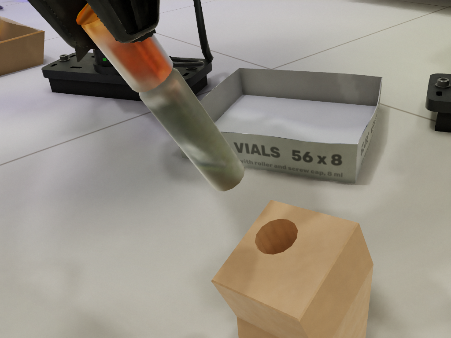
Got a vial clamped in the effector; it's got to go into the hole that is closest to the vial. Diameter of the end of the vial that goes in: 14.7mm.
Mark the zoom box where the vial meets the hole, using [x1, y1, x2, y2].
[120, 68, 390, 338]
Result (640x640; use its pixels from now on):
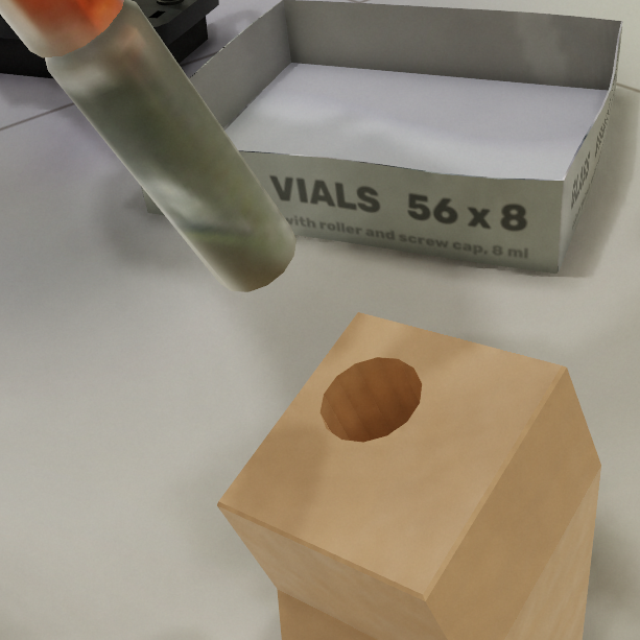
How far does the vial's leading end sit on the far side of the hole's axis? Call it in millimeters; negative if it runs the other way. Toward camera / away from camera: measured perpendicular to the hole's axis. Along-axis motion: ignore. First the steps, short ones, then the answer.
Leading end at (257, 258), hole at (370, 398)
Gap along the axis ≈ 29.0 mm
Pushed straight in, it lands at (321, 372)
Its miss has a component of 45.9 px further from the camera
Scale that way ≈ 4.13 px/mm
Offset = 45.9 / 4.13 = 11.1 mm
Final answer: 11.1
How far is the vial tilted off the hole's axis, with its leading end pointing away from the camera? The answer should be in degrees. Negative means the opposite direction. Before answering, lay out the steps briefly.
Leading end at (257, 258)
50 mm back along its center line: (93, 37)
If it were straight, that would be at (114, 1)
The difference has a component of 18.0 px nearer to the camera
At about 3.0 px/mm, that's 18.0 / 3.0 = 6.0 mm
Its back end leans asin(6.0 / 50) = 7° that way, so its leading end points further from the camera
Final answer: 7
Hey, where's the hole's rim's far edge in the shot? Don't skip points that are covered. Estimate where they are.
(351, 365)
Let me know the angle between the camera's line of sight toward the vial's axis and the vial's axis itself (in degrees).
46°
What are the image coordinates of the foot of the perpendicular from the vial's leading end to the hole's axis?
(308, 280)
